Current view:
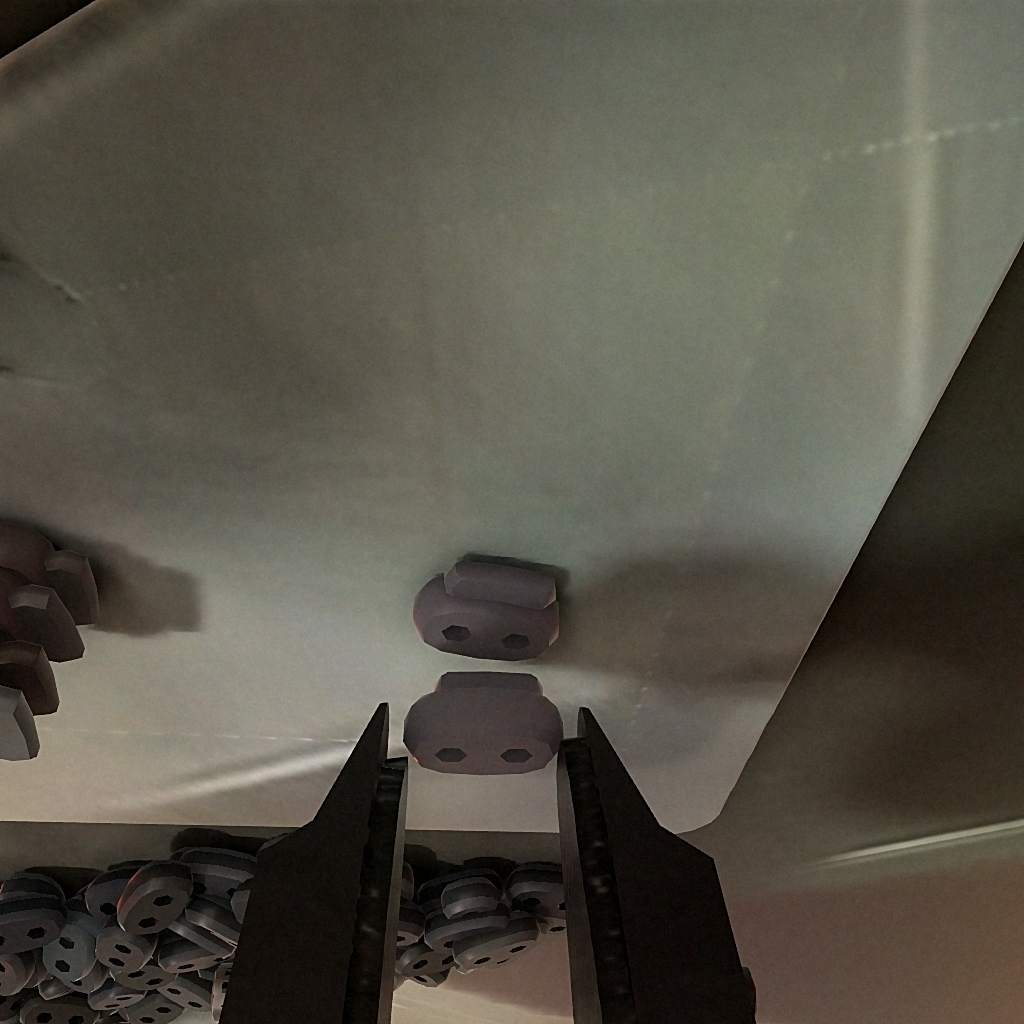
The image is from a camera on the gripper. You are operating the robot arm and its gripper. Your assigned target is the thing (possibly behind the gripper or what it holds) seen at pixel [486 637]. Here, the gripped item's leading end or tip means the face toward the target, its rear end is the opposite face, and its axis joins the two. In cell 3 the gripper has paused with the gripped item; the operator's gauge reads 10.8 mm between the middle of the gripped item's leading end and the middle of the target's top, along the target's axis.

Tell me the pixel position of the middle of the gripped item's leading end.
[483, 709]
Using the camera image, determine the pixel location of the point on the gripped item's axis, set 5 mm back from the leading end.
[483, 741]
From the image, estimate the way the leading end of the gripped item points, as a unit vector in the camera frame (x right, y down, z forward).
[-0.01, -0.76, 0.65]
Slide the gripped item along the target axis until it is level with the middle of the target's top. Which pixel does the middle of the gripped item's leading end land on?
[485, 644]
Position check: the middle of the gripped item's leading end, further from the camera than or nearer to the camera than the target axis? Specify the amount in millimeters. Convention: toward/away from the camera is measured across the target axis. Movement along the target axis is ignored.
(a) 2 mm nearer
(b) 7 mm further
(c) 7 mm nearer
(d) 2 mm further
d
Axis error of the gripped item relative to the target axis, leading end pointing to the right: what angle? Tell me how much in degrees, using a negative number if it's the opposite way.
-1
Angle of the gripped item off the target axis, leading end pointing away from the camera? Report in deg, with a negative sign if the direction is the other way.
+1
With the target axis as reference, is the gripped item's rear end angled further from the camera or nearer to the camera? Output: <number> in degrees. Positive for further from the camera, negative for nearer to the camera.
-1
